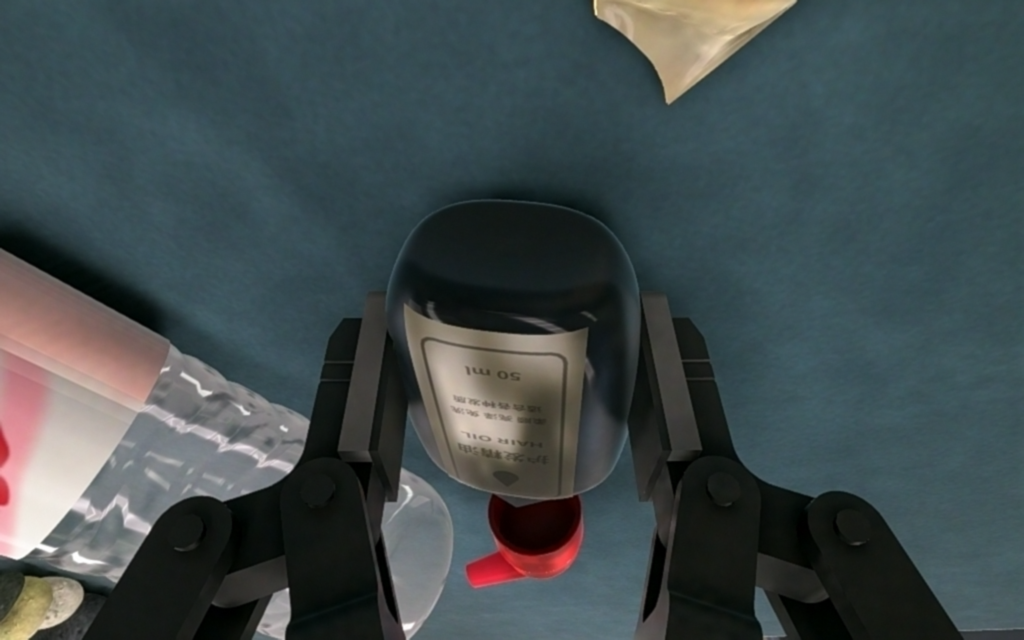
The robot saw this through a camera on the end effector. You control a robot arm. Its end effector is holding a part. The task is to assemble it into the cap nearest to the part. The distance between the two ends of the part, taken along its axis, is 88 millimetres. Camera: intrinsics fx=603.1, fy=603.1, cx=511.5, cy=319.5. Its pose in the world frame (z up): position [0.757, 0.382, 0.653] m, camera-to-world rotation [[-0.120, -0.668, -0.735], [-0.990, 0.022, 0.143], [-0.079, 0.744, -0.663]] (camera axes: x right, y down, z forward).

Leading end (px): [523, 463]
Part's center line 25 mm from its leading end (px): [521, 422]
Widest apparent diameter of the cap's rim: 83 px
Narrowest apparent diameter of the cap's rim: 78 px
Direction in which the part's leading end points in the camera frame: [0.05, 0.60, 0.80]
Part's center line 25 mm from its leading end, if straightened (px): [513, 416]
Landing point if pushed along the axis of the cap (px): [535, 513]
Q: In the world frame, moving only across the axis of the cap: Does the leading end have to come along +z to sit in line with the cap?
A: No
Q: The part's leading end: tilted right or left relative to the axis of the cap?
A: Left
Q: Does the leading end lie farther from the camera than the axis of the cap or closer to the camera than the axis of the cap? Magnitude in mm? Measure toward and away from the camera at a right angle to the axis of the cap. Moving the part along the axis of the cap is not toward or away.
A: 1.6 mm closer
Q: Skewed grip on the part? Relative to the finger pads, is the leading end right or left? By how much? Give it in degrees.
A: 3 degrees right
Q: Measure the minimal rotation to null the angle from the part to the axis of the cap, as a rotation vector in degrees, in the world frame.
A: [0, 4, 5]
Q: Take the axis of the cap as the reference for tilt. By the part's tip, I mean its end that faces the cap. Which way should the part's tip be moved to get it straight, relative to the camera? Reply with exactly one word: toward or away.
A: toward
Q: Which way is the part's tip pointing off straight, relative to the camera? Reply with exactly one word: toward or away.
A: away
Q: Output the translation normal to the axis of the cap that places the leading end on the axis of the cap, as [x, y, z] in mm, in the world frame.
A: [0.0, 0.4, -1.6]
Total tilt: 6 degrees
